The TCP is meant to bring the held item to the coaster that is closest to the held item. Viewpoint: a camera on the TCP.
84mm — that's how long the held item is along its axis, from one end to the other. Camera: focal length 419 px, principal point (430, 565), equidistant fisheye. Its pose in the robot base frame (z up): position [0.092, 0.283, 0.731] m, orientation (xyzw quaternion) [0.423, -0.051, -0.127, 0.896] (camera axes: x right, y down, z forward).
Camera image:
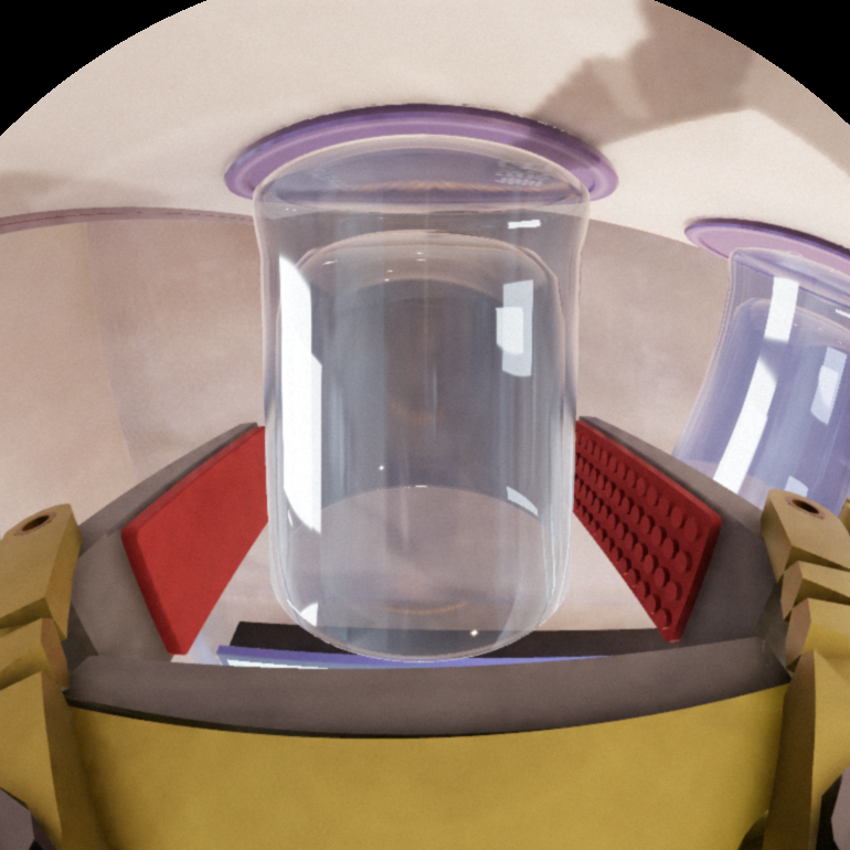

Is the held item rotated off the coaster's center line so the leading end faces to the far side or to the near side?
far side

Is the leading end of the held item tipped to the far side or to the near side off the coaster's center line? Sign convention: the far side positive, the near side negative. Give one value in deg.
4

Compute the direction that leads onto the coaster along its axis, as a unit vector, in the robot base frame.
[0.00, 0.00, -1.00]

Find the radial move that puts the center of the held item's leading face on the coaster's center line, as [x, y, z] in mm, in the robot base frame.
[-6.1, -19.3, 0.0]

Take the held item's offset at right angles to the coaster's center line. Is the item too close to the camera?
Yes.

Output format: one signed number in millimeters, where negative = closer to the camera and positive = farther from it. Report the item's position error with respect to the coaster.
-20.3

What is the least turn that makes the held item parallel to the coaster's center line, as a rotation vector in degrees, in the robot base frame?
[4, -1, 0]

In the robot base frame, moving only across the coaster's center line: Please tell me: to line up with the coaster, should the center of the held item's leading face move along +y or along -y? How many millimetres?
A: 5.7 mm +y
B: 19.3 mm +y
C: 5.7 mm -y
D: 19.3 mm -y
D

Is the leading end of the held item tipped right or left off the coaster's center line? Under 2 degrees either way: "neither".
neither

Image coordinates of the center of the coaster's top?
(421, 175)

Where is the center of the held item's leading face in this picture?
(422, 186)

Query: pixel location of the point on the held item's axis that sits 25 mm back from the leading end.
(420, 302)

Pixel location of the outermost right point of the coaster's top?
(603, 197)

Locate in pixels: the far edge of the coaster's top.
(420, 203)

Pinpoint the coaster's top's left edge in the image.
(238, 195)

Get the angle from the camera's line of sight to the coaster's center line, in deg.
76

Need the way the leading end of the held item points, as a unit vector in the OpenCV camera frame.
[0.01, -0.81, -0.59]

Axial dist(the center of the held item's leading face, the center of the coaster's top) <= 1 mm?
no

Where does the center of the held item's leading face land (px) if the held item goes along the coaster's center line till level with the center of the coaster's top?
(422, 153)

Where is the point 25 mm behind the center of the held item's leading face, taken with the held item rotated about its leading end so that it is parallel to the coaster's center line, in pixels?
(420, 302)
